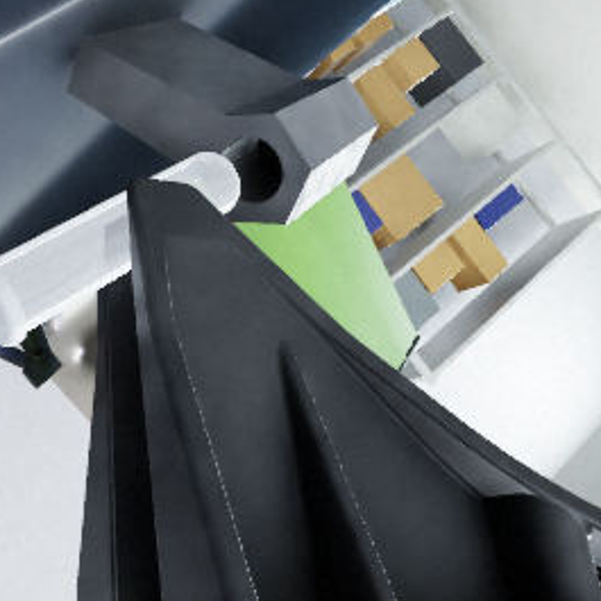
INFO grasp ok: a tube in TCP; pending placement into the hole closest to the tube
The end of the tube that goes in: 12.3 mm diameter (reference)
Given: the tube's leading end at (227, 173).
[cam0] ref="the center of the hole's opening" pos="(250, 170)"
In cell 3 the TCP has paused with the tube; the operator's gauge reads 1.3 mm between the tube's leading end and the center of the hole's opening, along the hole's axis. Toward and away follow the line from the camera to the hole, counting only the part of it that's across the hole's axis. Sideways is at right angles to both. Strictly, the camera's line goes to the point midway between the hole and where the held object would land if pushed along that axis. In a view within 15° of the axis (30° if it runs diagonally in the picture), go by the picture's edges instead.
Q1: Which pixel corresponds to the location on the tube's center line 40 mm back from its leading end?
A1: (60, 267)
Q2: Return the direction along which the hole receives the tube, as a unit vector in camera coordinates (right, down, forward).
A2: [0.52, -0.30, 0.80]
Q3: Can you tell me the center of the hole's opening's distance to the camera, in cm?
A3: 14.9 cm
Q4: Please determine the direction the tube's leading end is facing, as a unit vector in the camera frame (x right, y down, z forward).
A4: [0.72, -0.41, 0.56]
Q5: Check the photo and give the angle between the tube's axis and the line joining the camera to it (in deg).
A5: 51 deg
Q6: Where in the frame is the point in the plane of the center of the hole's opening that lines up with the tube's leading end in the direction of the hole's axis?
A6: (230, 172)
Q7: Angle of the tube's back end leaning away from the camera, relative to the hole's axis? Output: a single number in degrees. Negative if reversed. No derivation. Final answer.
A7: 19
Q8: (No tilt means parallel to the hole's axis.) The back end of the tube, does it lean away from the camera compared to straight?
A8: Yes
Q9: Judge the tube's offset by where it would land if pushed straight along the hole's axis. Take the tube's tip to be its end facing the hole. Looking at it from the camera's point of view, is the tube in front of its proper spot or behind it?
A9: behind
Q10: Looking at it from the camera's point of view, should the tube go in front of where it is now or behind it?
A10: front
